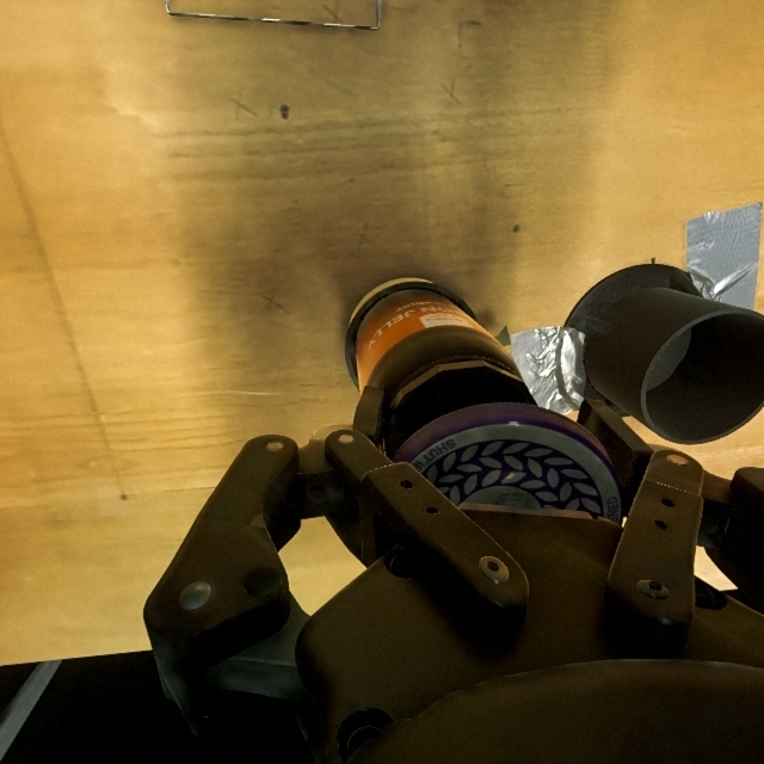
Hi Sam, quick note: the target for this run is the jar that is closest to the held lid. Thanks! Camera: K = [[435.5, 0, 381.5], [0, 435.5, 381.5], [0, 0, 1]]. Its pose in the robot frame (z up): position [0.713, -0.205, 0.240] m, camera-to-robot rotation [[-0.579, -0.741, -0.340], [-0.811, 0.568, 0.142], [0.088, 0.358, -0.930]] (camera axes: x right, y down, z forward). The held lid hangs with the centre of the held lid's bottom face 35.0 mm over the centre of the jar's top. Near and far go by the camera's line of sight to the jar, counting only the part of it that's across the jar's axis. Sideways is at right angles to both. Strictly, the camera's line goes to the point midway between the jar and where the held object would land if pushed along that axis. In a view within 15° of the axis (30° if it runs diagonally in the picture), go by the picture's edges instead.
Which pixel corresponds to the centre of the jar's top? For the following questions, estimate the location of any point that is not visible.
(465, 443)
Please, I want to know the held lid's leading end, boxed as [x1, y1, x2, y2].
[381, 401, 616, 587]
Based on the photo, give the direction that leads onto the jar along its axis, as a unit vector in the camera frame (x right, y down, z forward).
[-0.09, -0.36, 0.93]
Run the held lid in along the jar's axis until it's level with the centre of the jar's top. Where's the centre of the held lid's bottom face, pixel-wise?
(463, 445)
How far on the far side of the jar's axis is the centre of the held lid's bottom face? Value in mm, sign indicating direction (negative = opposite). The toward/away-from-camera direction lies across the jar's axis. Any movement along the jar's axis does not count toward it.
0.2
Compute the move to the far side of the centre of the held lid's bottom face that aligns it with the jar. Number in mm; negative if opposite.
-0.2
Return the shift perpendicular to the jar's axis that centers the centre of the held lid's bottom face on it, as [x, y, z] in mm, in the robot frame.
[0.0, -0.8, 0.0]
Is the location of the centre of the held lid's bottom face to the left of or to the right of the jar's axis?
Left
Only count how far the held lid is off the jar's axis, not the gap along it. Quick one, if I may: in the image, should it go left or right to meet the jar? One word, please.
right
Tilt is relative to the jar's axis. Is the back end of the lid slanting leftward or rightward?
It slants leftward.
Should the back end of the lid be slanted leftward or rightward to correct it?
It should be slanted rightward.
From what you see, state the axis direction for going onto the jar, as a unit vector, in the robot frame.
[0.00, 0.00, -1.00]
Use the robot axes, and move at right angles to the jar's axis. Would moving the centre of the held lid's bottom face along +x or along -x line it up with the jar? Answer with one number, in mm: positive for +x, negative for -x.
0.0
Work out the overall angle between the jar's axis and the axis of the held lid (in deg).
9
